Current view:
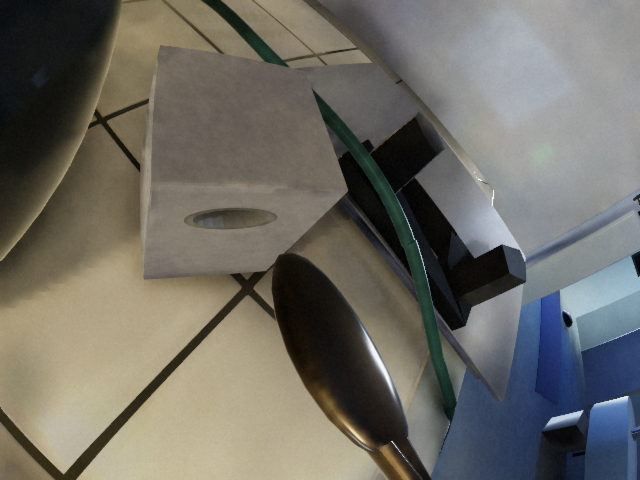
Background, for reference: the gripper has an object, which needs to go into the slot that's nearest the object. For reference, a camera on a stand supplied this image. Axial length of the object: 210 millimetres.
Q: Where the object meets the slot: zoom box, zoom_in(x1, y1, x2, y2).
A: zoom_in(80, 100, 460, 480)
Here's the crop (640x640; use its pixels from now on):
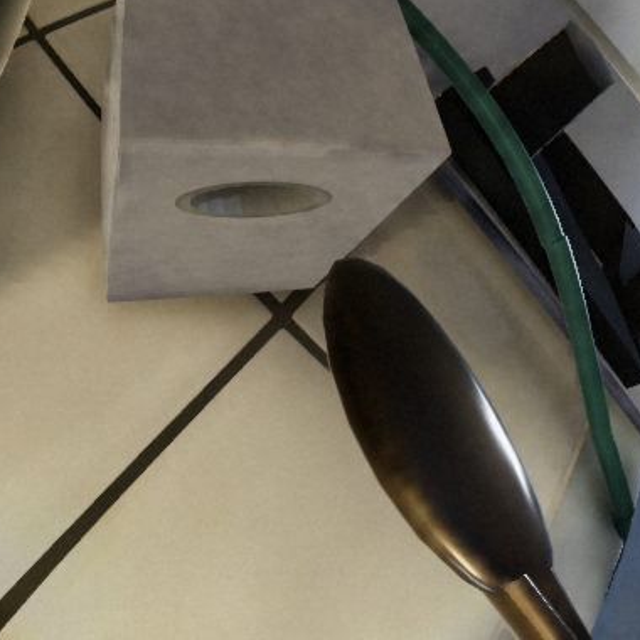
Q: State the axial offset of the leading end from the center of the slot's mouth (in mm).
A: 12.7 mm
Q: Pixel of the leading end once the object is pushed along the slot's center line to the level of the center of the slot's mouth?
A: (331, 189)
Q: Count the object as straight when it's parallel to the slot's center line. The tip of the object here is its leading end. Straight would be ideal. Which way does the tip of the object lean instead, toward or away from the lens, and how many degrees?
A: Away from the lens, 16°
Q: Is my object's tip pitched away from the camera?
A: Yes.
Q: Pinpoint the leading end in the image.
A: (347, 257)
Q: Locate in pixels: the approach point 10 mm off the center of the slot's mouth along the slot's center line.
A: (266, 255)
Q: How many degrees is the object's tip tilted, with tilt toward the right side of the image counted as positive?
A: -8°
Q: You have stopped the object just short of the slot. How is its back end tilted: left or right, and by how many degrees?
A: Right, 8°
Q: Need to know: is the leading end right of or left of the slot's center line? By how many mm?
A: Right, 12.9 mm
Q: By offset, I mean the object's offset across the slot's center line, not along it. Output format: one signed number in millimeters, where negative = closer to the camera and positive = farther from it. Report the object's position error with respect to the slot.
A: 1.6
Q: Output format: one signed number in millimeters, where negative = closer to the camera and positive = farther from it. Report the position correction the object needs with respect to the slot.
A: -1.6
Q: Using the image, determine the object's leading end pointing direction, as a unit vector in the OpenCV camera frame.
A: [-0.41, -0.73, 0.55]
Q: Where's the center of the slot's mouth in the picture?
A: (256, 200)
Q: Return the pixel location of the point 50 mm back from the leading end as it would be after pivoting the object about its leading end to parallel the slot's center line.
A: (427, 559)
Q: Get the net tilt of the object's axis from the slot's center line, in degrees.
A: 18°
